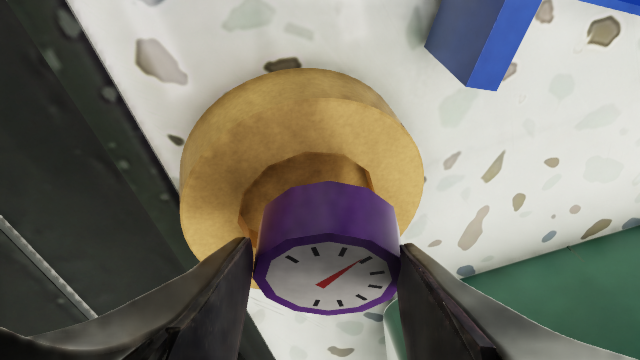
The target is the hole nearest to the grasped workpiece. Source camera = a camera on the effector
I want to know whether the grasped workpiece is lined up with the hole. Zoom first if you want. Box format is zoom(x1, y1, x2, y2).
zoom(160, 60, 410, 310)
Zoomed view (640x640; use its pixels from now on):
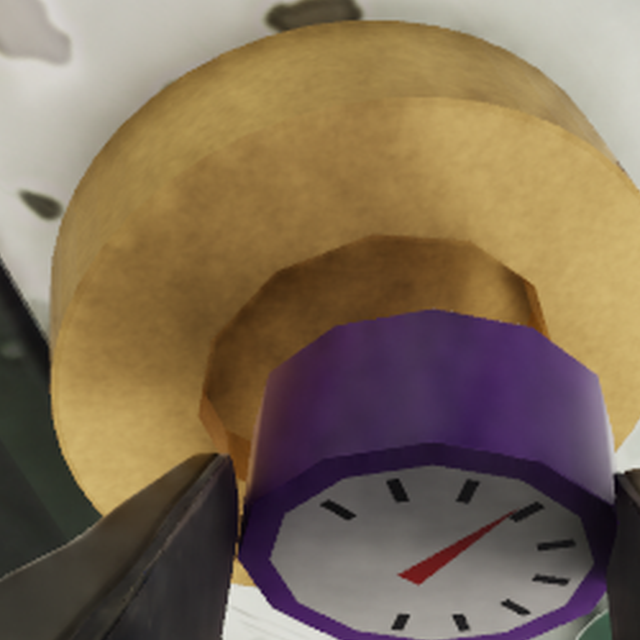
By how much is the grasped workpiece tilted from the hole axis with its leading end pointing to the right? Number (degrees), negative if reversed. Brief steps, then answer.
Leading end at (432, 430)
20 mm back along its center line: (431, 561)
If it were straight, that would be at (473, 543)
The difference has a component of 45.7 px to the left
At about 8.29 px/mm, that's 45.7 / 8.29 = 5.5 mm
Its rear end leans asin(5.5 / 20) = 16° that way, so its leading end points to the right
Answer: 16
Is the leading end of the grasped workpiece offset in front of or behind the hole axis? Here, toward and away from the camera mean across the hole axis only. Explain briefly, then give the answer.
Leading end at (432, 430), hole at (380, 383)
Gap along the axis ≈ 16.6 mm
Pushed straight in, it lands at (403, 352)
Its miss has a component of 22.3 px toward the viewer
Scale that way ≈ 5.11 px/mm
Offset = 22.3 / 5.11 = 4.4 mm
Answer: In front
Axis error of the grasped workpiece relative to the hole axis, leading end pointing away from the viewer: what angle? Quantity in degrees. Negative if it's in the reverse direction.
-5
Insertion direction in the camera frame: [-0.23, -0.60, 0.76]
